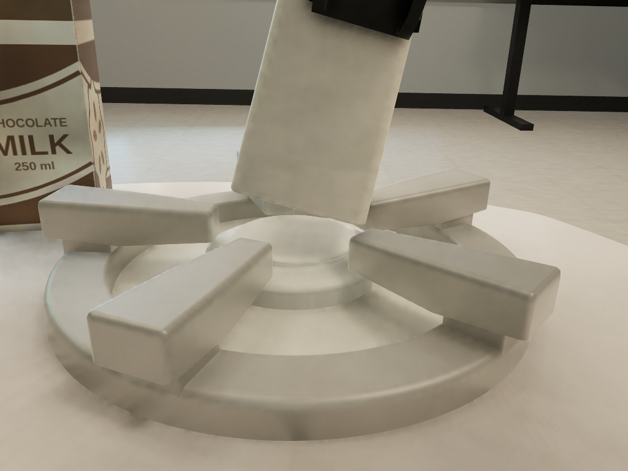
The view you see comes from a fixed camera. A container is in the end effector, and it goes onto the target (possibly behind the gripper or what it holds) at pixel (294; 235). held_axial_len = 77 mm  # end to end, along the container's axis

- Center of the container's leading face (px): (305, 187)
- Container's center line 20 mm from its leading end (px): (323, 116)
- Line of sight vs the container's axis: 70.0°
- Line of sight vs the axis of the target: 68.0°
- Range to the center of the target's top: 15.6 cm
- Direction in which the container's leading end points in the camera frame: [-0.23, 0.88, 0.42]
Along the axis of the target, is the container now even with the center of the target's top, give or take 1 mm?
No
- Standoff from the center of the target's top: 14.6 mm
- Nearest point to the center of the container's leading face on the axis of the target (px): (294, 186)
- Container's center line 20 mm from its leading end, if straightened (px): (307, 113)
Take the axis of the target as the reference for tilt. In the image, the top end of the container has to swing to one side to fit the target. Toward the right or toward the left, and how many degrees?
Toward the left, 12.2°
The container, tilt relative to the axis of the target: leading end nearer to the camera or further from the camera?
Further
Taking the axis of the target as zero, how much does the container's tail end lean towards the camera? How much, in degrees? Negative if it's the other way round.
+3.6
